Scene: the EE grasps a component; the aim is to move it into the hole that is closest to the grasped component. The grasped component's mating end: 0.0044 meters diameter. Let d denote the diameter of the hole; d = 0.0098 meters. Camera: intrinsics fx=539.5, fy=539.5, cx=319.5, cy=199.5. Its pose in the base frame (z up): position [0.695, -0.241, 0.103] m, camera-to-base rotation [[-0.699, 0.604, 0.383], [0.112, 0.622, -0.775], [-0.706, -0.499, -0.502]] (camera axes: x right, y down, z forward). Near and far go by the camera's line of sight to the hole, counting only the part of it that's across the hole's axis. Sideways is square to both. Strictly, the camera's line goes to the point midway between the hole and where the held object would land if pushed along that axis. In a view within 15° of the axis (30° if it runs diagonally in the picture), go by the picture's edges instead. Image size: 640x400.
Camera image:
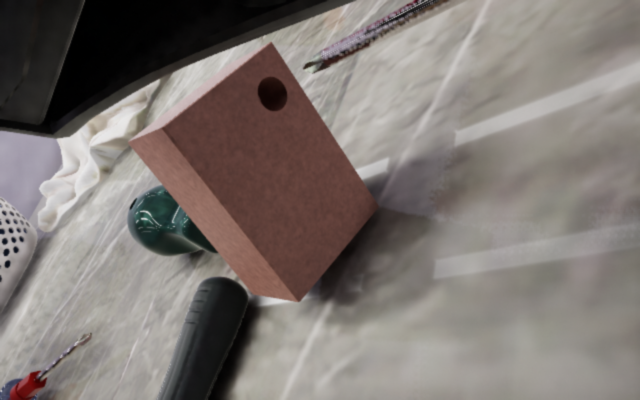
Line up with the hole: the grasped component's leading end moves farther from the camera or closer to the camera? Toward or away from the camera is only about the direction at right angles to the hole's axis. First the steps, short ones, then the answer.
Leading end at [304, 69], hole at [272, 93]
Gap along the axis ≈ 19.0 mm
Pushed straight in, it lands at [265, 85]
Its miss has a component of 3.6 px closer to the camera
Scale that way ≈ 2.93 px/mm
Offset = 3.6 / 2.93 = 1.2 mm
Answer: farther
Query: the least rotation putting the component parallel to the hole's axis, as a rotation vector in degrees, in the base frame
[-1, -1, -3]
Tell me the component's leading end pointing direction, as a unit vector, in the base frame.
[0.79, -0.62, -0.02]
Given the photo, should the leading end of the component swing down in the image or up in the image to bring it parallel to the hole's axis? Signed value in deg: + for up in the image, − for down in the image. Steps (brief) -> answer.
Leading end at [304, 69]
30 mm back along its center line: [388, 26]
If it were straight, that would be at [388, 33]
The difference has a component of 6.9 px up in the image
At about 4.96 px/mm, that's 6.9 / 4.96 = 1.4 mm
Its back end leans asin(1.4 / 30) = 3° that way, so its leading end points down in the image
Answer: 3
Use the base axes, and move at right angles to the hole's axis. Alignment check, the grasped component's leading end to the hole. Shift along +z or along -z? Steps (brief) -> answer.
Move down in the image ≈ 2.9 mm, along [0.38, 0.43, -0.82]
Move farther from the camera ≈ 1.2 mm, along [-0.54, -0.62, -0.57]
z: 2.9 × -0.82 + 1.2 × -0.57 = -3.1 mm
Answer: -z
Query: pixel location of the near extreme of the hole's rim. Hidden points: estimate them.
[259, 99]
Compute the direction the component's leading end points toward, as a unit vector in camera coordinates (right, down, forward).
[-0.60, 0.10, 0.79]
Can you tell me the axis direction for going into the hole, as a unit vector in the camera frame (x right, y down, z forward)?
[-0.60, 0.05, 0.80]
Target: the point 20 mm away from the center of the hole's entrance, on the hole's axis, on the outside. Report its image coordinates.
[314, 77]
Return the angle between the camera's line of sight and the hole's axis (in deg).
35°
